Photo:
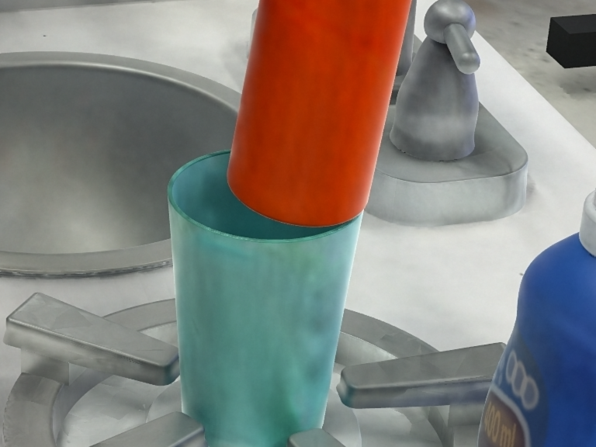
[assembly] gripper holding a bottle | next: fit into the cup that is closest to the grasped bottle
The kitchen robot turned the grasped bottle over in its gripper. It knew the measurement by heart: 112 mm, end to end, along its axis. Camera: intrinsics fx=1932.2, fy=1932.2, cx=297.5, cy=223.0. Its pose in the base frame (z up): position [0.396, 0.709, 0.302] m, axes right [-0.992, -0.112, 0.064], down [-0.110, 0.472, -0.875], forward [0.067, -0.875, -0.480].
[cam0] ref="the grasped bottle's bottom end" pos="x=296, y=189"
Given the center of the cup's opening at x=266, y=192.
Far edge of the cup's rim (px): x=270, y=150
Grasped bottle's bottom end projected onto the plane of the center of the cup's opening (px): x=296, y=199
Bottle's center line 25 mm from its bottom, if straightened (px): x=303, y=96
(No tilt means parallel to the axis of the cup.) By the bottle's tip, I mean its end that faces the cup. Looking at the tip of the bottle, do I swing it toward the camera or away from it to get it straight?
Toward
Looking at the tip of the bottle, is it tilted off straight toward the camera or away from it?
Away
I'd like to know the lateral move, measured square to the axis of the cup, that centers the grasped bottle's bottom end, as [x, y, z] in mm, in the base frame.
[7.5, -1.6, 0.0]
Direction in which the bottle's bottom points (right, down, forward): [-0.17, 0.83, 0.53]
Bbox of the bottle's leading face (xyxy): [226, 151, 367, 229]
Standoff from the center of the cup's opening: 0.0028 m
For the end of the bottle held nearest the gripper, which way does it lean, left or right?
right
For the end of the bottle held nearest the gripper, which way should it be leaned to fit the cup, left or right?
left
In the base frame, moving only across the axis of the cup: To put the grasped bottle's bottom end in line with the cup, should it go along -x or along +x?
+x
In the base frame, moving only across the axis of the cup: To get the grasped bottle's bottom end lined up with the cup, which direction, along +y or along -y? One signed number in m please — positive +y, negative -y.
-0.0016
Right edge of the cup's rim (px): x=361, y=199
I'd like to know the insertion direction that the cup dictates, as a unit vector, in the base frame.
[0.00, 0.00, -1.00]
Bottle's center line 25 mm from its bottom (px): x=314, y=100
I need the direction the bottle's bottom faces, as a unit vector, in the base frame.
[0.11, -0.05, -0.99]
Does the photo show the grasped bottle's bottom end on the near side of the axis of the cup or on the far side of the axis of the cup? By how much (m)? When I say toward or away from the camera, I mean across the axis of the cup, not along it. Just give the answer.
0.0022 m to the near side
